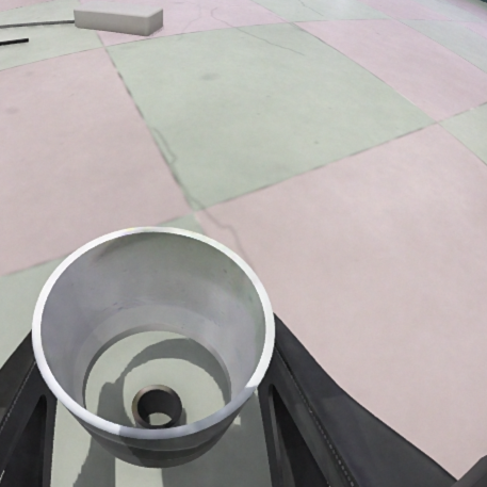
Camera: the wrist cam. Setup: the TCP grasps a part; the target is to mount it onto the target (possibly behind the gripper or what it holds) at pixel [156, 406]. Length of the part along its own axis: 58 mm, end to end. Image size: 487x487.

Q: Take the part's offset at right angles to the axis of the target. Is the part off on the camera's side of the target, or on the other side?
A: the other side
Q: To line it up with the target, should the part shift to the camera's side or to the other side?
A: the camera's side
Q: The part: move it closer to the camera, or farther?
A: Closer
